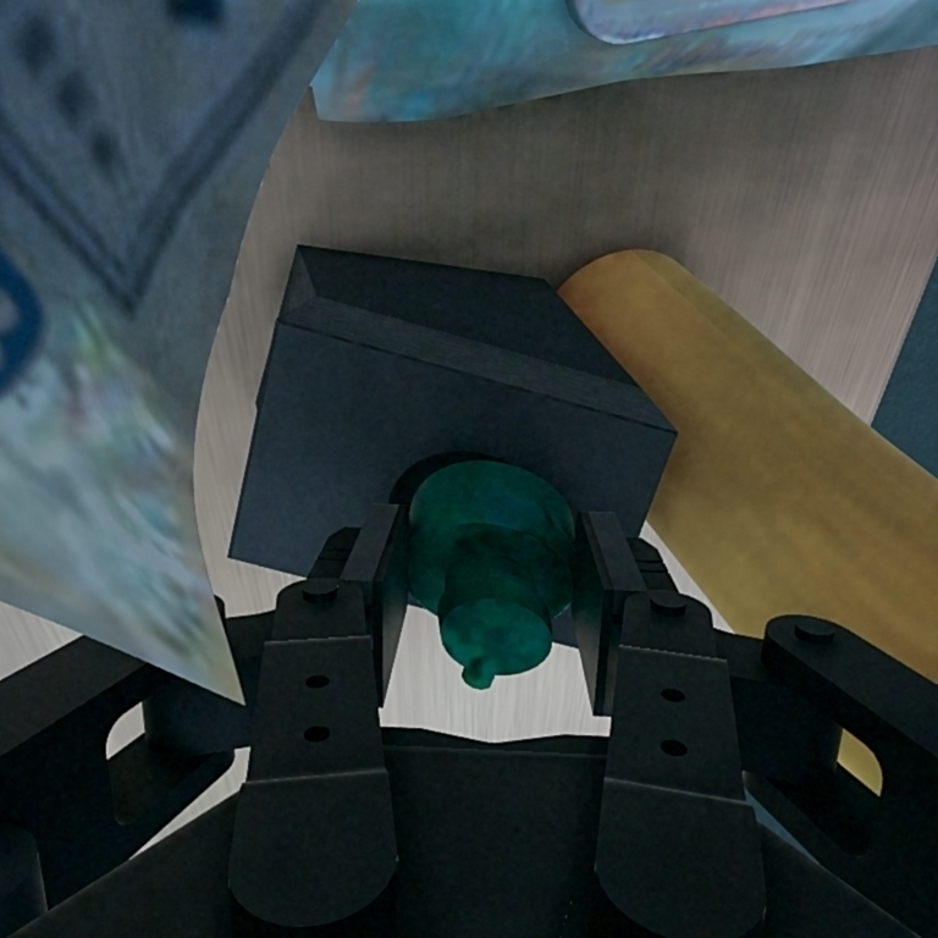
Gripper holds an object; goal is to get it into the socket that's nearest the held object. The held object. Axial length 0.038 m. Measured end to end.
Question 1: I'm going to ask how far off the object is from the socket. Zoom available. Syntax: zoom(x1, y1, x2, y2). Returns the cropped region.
zoom(270, 260, 670, 660)
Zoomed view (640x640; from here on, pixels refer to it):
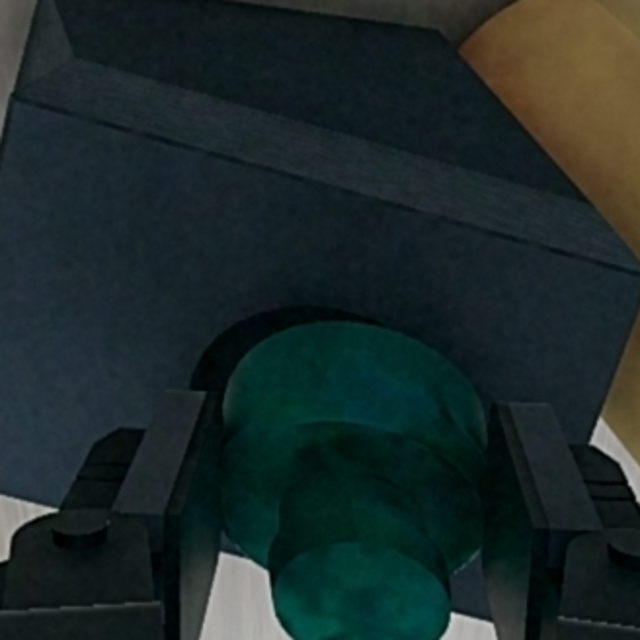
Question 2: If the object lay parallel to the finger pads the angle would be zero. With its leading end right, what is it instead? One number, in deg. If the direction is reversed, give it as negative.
-2
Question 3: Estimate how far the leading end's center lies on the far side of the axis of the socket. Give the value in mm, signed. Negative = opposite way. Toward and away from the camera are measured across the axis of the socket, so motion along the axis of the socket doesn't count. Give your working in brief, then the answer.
Leading end at [355, 417], socket at [323, 419]
Gap along the axis ≈ 5.8 mm
Pushed straight in, it lands at [354, 402]
Its miss has a component of 17.8 px toward the camera
Scale that way ≈ 6.76 px/mm
Offset = 17.8 / 6.76 = 2.6 mm
Answer: -2.6
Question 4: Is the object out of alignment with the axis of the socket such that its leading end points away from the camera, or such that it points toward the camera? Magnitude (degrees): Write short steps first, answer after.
Leading end at [355, 417]
30 mm back along its center line: [359, 568]
If it were straight, that would be at [357, 518]
The difference has a component of 53.6 px away from the camera
At about 8.01 px/mm, that's 53.6 / 8.01 = 6.7 mm
Its tail end leans asin(6.7 / 30) = 13° that way, so its leading end points toward the camera
Answer: toward, 13°
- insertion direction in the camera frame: [0.02, -0.31, 0.95]
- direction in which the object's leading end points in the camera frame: [0.01, -0.52, 0.86]
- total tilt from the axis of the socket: 13°
